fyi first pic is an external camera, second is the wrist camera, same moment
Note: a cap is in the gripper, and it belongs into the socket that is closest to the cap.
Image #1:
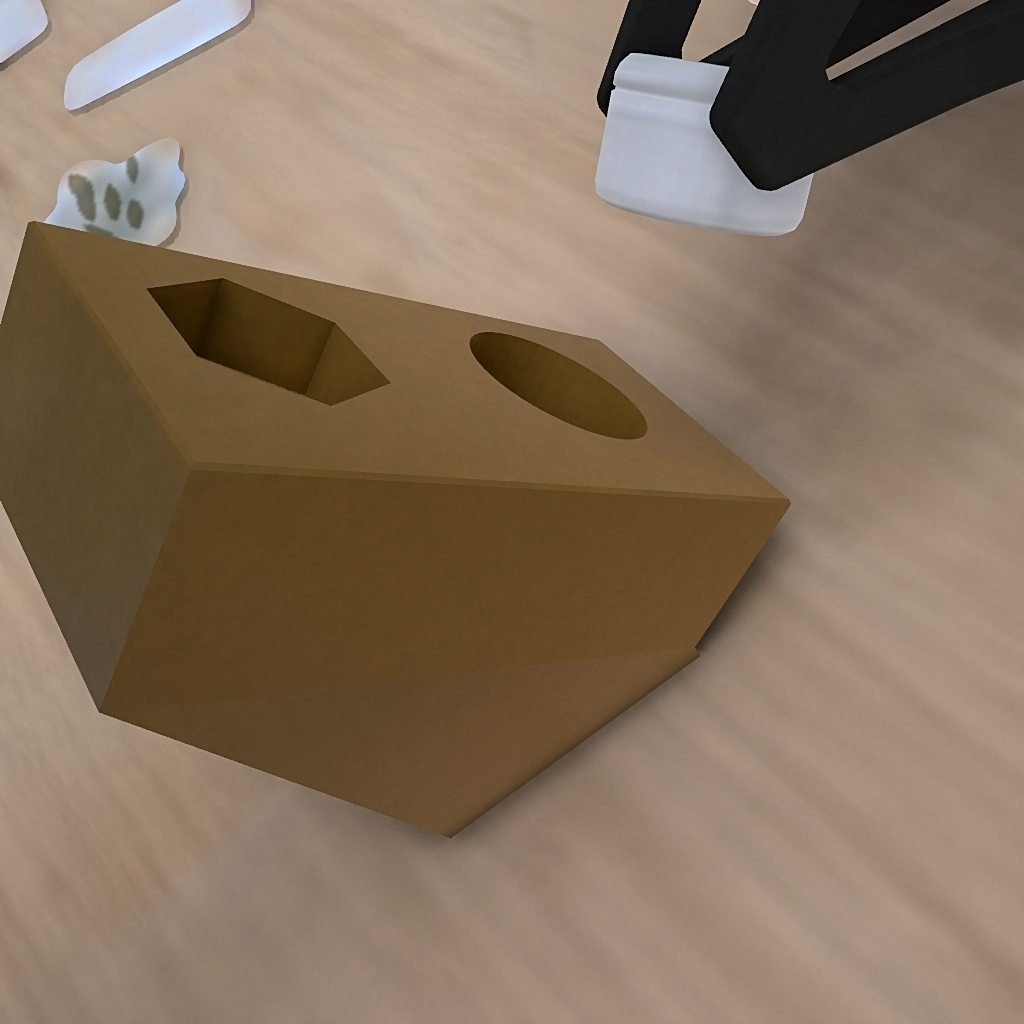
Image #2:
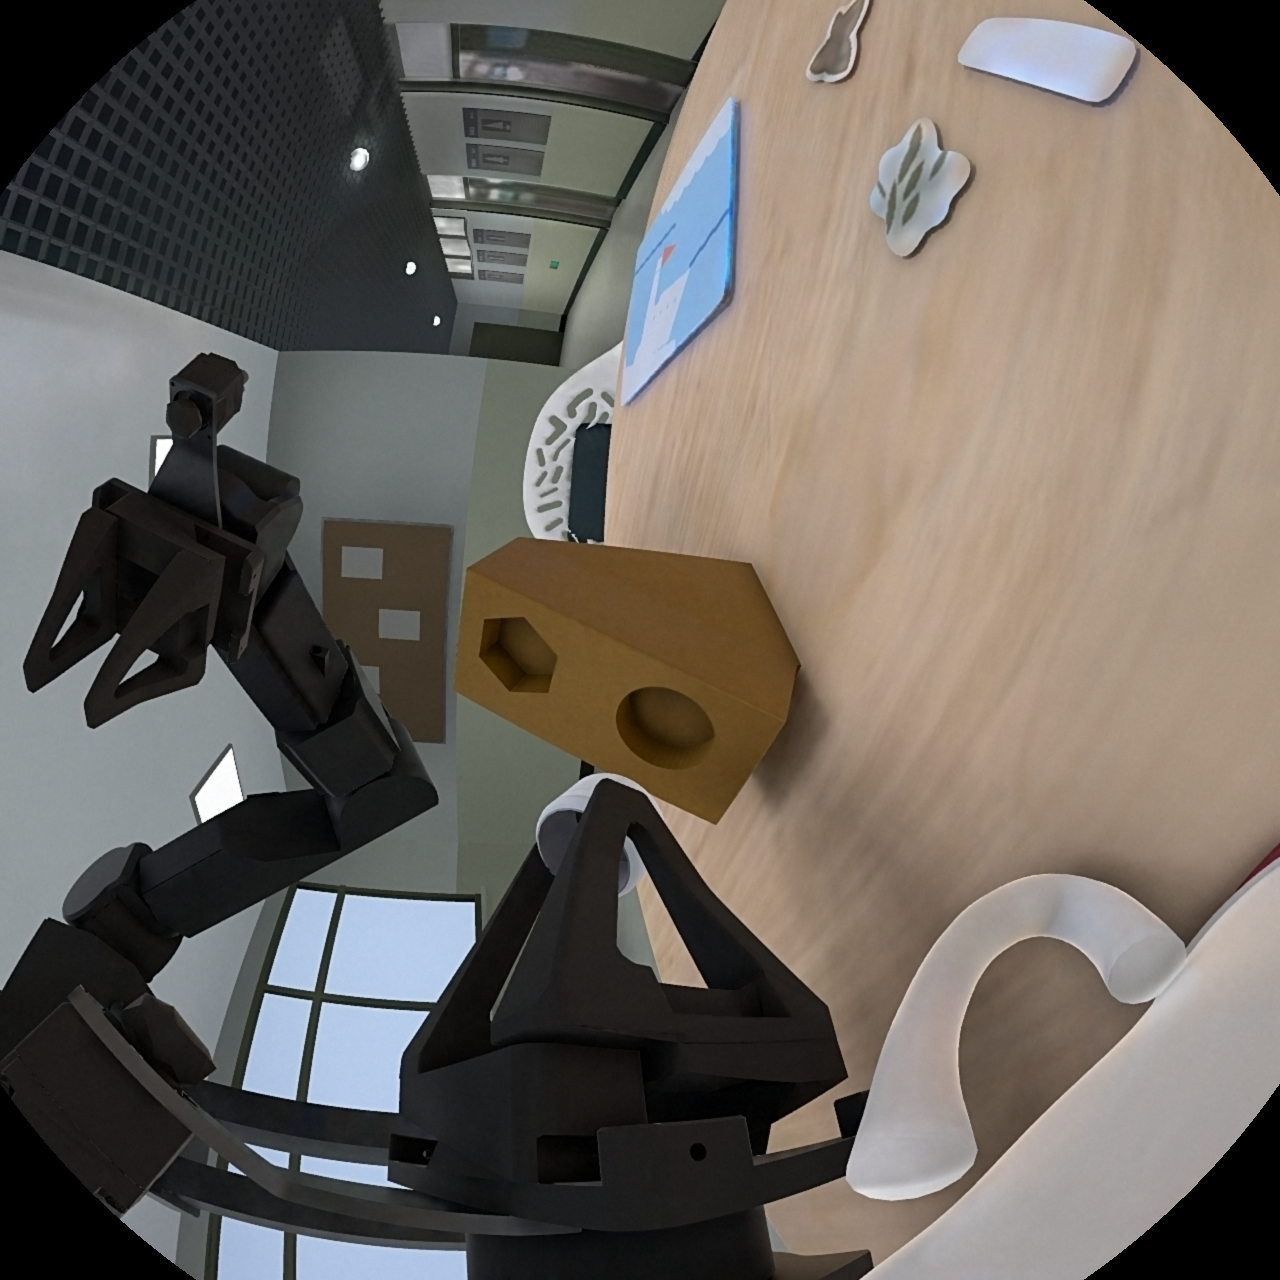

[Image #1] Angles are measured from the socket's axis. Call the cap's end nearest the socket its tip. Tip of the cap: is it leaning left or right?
Right.

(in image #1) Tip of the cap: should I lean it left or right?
Left.

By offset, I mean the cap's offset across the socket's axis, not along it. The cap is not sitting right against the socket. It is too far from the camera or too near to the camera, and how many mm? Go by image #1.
Too near to the camera, by 5.3 mm.

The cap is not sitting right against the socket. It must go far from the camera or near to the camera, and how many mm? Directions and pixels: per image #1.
Far from the camera, by 5.3 mm.

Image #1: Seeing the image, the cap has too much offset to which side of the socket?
The right

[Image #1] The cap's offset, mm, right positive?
6.4 mm
